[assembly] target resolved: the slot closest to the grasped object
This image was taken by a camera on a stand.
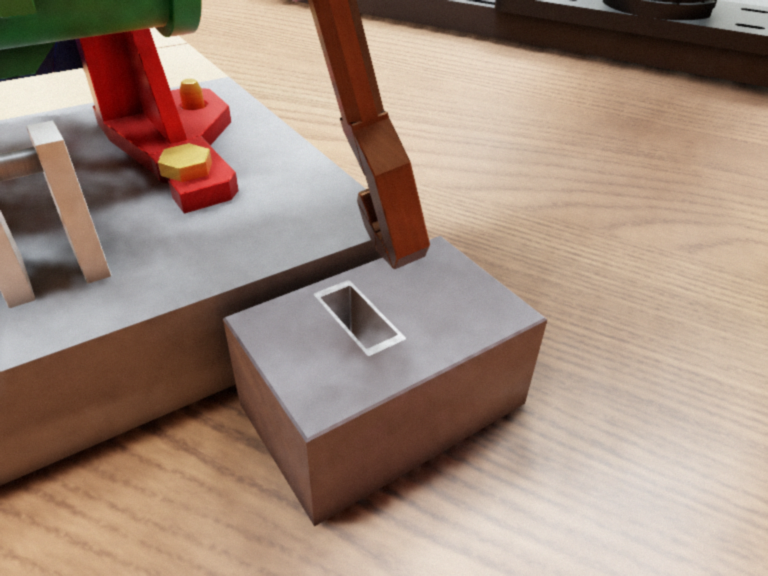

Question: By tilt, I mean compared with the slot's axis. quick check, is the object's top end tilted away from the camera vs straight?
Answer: yes
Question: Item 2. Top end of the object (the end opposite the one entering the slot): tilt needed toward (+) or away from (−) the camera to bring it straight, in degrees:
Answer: 7°
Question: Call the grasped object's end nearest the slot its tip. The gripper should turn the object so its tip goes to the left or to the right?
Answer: So the tip goes to the left.
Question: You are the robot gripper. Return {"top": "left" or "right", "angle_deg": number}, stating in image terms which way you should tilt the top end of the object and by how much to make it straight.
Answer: {"top": "right", "angle_deg": 15}
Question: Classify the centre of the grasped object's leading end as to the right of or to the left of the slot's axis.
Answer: right
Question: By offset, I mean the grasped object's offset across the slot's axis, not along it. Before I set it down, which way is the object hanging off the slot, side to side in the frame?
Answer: Right
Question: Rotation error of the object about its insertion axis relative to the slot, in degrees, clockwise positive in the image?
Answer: +11
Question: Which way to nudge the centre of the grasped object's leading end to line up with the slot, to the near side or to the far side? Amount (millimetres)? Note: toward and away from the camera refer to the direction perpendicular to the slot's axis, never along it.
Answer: near side, 1.4 mm
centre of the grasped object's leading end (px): (400, 254)
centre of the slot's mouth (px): (357, 315)
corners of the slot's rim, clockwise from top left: (320, 297), (350, 285), (398, 334), (366, 349)
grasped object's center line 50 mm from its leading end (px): (339, 25)
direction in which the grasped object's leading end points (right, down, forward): [0.24, 0.82, 0.52]
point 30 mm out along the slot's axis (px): (357, 211)
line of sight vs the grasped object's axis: 62°
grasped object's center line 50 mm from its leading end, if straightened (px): (412, 24)
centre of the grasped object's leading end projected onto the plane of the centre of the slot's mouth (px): (397, 312)
